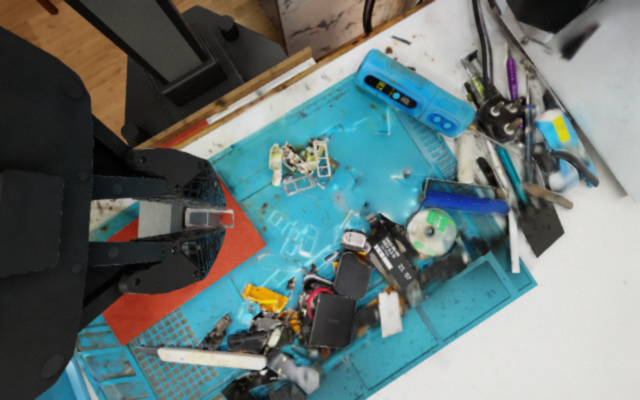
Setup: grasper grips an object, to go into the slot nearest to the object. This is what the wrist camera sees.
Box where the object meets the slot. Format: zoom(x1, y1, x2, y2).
zoom(150, 170, 250, 270)
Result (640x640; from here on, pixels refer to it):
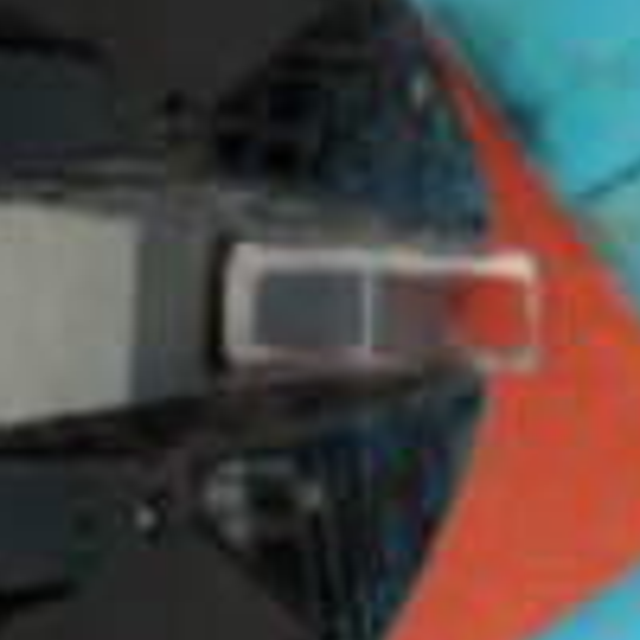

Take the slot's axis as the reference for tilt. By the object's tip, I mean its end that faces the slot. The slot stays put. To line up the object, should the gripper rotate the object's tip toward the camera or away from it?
Rotate the tip 4° away from the camera.

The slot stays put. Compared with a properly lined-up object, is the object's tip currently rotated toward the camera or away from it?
The tip is rotated 4° toward the camera.

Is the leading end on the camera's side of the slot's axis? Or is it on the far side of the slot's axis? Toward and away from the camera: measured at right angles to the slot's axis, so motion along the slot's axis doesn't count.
Camera's side

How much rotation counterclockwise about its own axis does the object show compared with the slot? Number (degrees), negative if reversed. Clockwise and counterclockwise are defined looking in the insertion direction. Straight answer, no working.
2

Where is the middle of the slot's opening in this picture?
(221, 304)

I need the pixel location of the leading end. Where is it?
(228, 302)

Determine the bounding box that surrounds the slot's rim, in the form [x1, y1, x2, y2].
[202, 228, 240, 382]

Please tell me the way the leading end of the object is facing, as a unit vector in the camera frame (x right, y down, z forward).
[-1.00, -0.04, -0.07]

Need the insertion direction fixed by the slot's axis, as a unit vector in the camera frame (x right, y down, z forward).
[-1.00, -0.04, 0.00]

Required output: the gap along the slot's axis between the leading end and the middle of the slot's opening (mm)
2.1 mm

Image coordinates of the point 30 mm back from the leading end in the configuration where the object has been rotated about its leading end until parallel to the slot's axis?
(475, 312)

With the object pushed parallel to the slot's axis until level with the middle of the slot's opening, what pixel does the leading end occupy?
(211, 301)

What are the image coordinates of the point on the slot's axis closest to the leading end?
(238, 305)

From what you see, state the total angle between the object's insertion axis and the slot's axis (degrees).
4°
